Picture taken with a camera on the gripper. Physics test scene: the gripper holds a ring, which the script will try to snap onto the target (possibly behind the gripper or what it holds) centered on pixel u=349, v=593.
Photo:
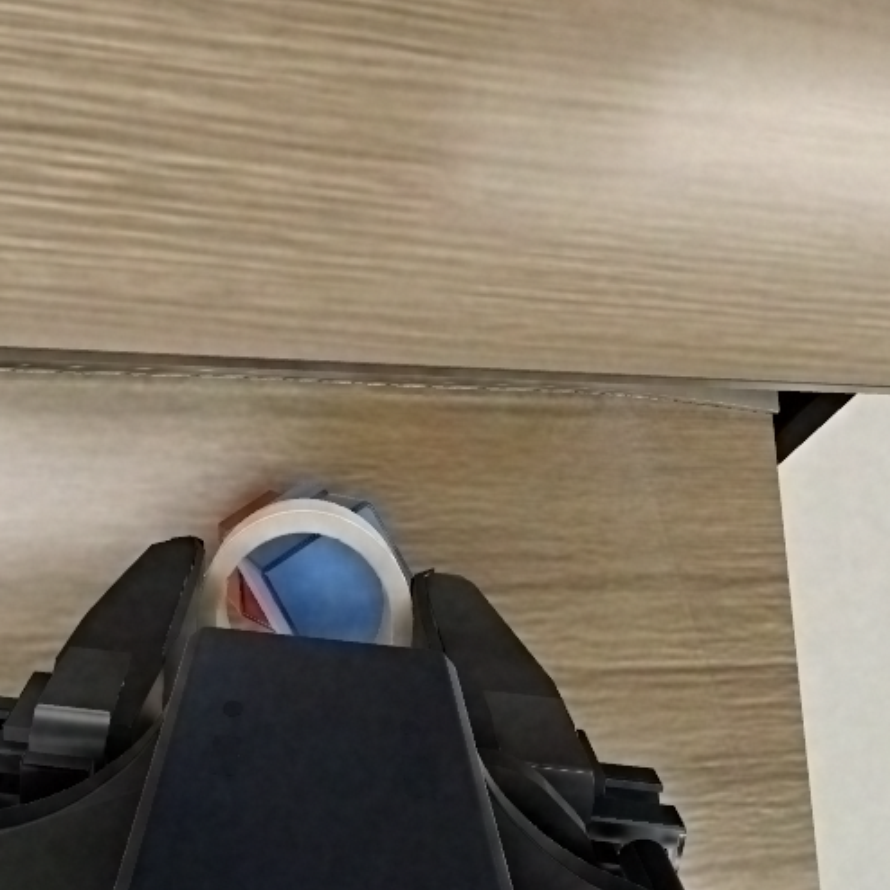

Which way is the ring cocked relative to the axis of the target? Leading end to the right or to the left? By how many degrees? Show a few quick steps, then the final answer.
Leading end at (304, 599)
10 mm back along its center line: (304, 614)
If it were straight, that would be at (317, 609)
The difference has a component of 12.3 px to the left
At about 5.05 px/mm, that's 12.3 / 5.05 = 2.4 mm
Its rear end leans asin(2.4 / 10) = 14° that way, so its leading end points to the right
Answer: right, 14°
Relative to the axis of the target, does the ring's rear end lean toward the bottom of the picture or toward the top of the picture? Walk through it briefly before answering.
Leading end at (304, 599)
10 mm back along its center line: (304, 614)
If it were straight, that would be at (317, 609)
The difference has a component of 4.5 px toward the bottom of the picture
At about 5.55 px/mm, that's 4.5 / 5.55 = 0.8 mm
Its rear end leans asin(0.8 / 10) = 5° that way, so its leading end points toward the top of the picture
Answer: down
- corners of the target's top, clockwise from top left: (257, 571), (370, 496), (438, 615), (327, 698)
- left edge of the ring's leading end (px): (205, 597)
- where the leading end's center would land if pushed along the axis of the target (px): (297, 593)
